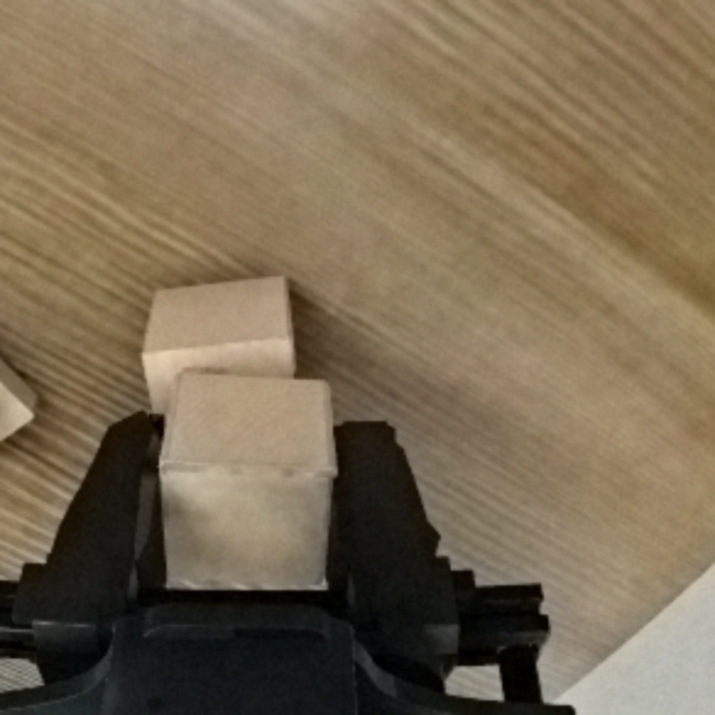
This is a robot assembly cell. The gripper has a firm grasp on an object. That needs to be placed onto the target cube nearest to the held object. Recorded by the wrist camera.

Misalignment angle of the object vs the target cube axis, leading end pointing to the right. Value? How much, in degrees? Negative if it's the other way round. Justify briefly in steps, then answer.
Leading end at (249, 437)
20 mm back along its center line: (247, 500)
If it were straight, that would be at (248, 498)
The difference has a component of 1.4 px to the left
At about 5.31 px/mm, that's 1.4 / 5.31 = 0.3 mm
Its tail end leans asin(0.3 / 20) = 1° that way, so its leading end points to the right
Answer: +1

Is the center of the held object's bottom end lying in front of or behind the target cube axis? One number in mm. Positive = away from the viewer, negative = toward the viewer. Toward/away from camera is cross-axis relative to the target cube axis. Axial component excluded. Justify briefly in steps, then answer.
Leading end at (249, 437), target cube at (224, 406)
Gap along the axis ≈ 2.1 mm
Pushed straight on, it lands at (249, 431)
Its miss has a component of 24.8 px away from the viewer
Scale that way ≈ 3.98 px/mm
Offset = 24.8 / 3.98 = 6.2 mm
Answer: +6.2

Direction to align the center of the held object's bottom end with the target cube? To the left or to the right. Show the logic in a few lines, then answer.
Leading end at (249, 437), target cube at (224, 406)
Gap along the axis ≈ 2.1 mm
Pushed straight on, it lands at (249, 431)
Its miss has a component of 25.5 px to the right
Scale that way ≈ 4.83 px/mm
Offset = 25.5 / 4.83 = 5.3 mm
Answer: left

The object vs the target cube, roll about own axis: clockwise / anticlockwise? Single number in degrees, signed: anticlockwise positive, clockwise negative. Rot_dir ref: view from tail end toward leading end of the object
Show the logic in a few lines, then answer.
Across its leading end, its midline runs from (173, 432) to (324, 441)
Matched to the target cube, that would run from (174, 444) to (325, 430)
So it's rolled about 11° clockwise
Answer: -11
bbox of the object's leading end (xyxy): [172, 370, 333, 497]
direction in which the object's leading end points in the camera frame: [0.09, -0.48, 0.87]
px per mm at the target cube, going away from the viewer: 4.1
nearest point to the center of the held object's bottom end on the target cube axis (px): (224, 411)
